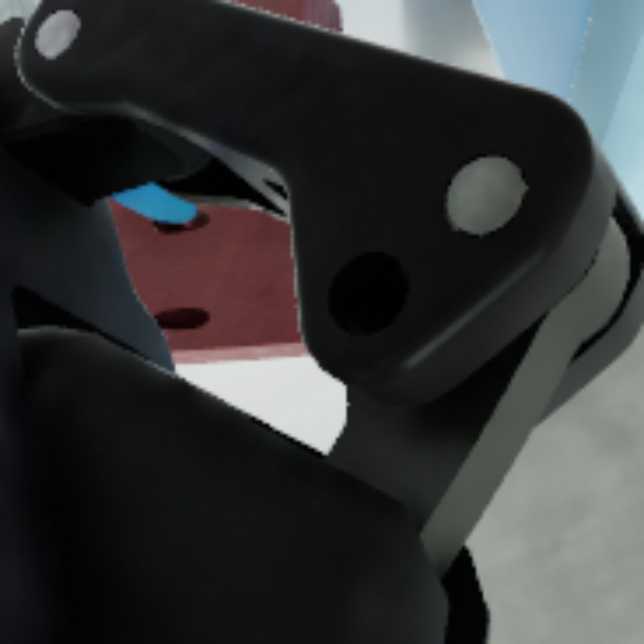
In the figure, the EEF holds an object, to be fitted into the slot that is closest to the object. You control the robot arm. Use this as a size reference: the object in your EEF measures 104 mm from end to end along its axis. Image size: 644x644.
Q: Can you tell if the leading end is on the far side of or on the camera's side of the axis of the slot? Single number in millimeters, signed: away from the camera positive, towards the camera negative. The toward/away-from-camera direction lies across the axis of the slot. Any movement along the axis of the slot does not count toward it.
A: -6

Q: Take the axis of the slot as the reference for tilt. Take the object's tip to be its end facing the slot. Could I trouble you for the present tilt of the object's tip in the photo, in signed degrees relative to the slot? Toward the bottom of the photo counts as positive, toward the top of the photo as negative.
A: +5°

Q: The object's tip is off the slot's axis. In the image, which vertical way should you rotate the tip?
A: Up

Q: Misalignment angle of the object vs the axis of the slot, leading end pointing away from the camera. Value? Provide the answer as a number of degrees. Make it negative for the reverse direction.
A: -3
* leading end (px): (184, 217)
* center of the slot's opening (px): (181, 221)
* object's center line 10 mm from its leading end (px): (160, 202)
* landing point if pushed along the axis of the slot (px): (205, 226)
